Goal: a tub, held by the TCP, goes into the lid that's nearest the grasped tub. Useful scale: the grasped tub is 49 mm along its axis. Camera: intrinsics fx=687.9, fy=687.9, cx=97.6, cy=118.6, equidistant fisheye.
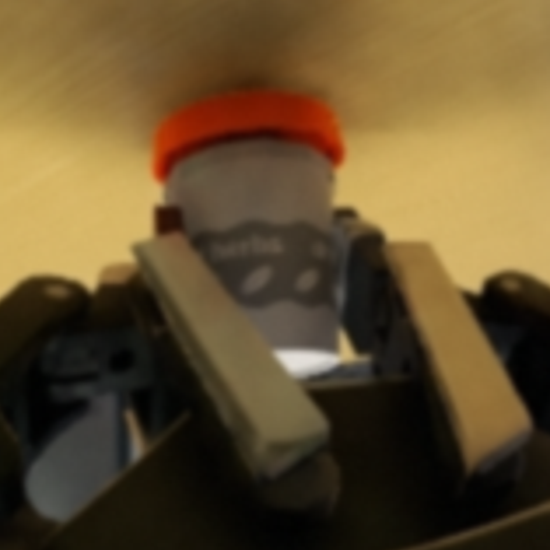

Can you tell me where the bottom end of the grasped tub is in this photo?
[249, 183]
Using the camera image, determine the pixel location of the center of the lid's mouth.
[249, 167]
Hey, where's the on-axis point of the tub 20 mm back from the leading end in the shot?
[255, 254]
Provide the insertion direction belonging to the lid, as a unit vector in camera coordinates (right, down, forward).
[0.00, -0.90, 0.44]
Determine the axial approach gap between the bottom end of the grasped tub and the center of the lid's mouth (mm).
4
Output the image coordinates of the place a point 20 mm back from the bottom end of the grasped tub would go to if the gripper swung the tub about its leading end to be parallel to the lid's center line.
[255, 257]
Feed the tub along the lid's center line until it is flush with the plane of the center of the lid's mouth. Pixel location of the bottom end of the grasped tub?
[248, 167]
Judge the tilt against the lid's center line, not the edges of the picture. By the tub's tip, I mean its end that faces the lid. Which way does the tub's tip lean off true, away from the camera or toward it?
Away
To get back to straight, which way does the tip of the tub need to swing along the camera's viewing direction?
Toward the camera
